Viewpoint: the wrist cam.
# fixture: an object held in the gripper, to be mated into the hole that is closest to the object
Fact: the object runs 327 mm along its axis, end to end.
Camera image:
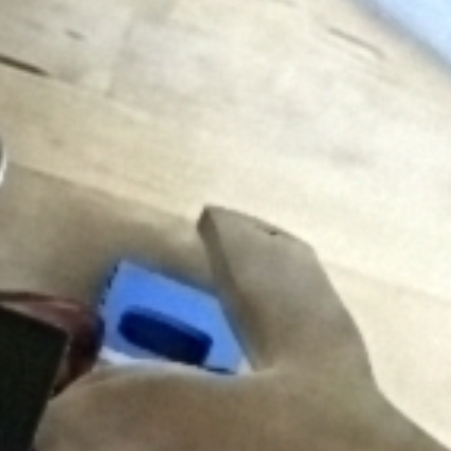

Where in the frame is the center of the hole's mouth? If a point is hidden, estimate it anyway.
[165, 335]
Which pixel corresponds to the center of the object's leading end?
[254, 235]
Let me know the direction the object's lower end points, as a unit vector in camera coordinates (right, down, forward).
[-0.05, -0.11, 0.99]
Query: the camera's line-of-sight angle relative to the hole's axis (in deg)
7.4
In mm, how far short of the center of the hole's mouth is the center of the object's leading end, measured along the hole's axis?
Hard to tell when looking along the axis: about 200 to 267 mm. A look from the side would settle it.
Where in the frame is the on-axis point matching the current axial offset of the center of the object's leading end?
[257, 237]
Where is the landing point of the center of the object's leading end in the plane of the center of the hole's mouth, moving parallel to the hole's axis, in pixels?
[163, 334]
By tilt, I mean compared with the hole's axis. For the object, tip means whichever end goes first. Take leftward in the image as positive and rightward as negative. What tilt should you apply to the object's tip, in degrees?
4.5°
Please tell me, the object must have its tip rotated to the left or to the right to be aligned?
To the left.
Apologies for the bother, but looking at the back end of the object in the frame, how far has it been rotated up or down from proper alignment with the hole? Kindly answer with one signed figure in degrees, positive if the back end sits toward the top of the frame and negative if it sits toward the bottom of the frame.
-14.0°
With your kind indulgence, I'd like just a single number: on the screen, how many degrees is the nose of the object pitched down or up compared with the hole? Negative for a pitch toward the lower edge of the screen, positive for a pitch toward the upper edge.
+14.0°
